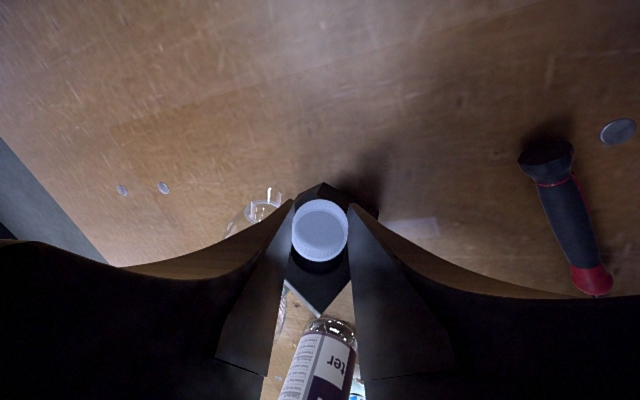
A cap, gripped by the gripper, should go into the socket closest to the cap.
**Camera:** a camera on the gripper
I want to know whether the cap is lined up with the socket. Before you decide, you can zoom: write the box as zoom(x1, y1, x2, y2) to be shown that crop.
zoom(250, 190, 370, 310)
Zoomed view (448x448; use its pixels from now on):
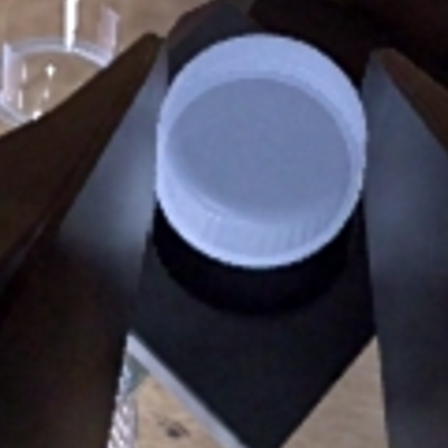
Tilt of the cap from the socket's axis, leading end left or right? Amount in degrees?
0°
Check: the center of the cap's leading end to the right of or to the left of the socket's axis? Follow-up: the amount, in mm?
Left, 0.8 mm
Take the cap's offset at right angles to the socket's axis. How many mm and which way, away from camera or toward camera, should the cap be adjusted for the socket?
2.5 mm toward the camera.
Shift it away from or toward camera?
Toward
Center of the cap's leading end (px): [257, 163]
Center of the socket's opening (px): [254, 211]
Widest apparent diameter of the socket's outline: 208 px
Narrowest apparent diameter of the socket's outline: 200 px
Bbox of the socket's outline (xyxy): [149, 115, 357, 317]
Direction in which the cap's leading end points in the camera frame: [-0.07, 0.46, 0.88]
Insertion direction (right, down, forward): [-0.06, 0.47, 0.88]
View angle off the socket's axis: 18°
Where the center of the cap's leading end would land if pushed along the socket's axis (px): [251, 194]
